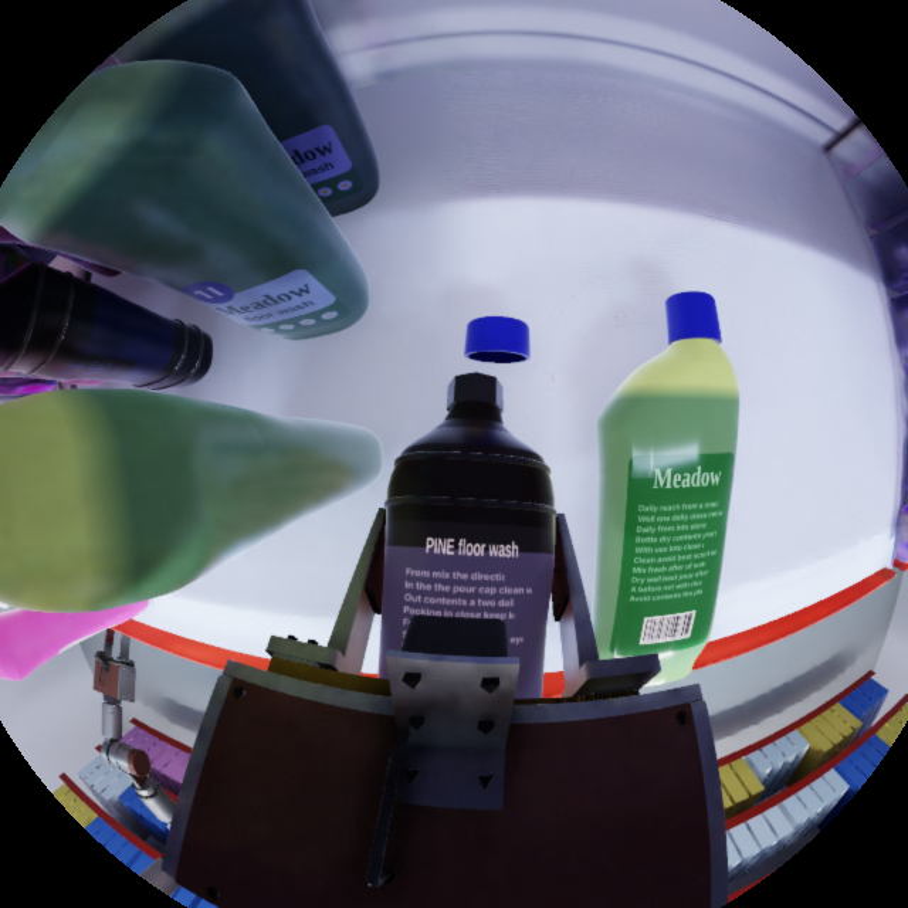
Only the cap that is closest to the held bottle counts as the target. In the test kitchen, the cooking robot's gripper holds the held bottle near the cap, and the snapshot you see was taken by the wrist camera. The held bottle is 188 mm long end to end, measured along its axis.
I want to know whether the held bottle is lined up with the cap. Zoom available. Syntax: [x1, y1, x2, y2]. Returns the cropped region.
[380, 310, 630, 560]
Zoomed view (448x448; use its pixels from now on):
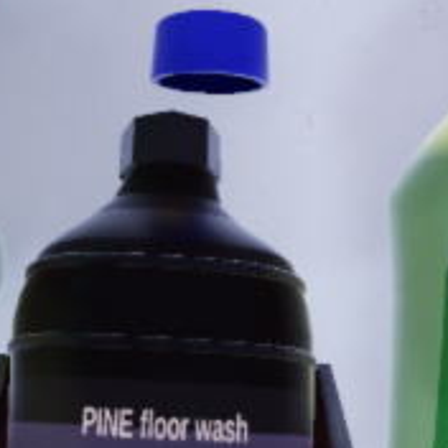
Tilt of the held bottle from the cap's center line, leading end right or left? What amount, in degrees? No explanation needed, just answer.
Left, 1°
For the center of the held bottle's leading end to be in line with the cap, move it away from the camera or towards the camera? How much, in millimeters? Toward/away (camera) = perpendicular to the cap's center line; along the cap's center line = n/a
Unclear from this view: probably between 6.0 mm towards and 9.0 mm away. A closer look or another angle would help.
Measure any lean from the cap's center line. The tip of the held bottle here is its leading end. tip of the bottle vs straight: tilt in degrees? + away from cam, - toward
+23°
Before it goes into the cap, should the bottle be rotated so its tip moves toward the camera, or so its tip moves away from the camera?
It should be rotated so its tip moves toward the camera.
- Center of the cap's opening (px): [209, 83]
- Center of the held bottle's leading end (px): [170, 135]
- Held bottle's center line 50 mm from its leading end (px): [163, 312]
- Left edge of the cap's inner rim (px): [157, 81]
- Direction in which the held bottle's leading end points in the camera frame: [0.06, -0.95, 0.32]
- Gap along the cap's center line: 14.3 mm
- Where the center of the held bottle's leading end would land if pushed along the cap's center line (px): [172, 84]
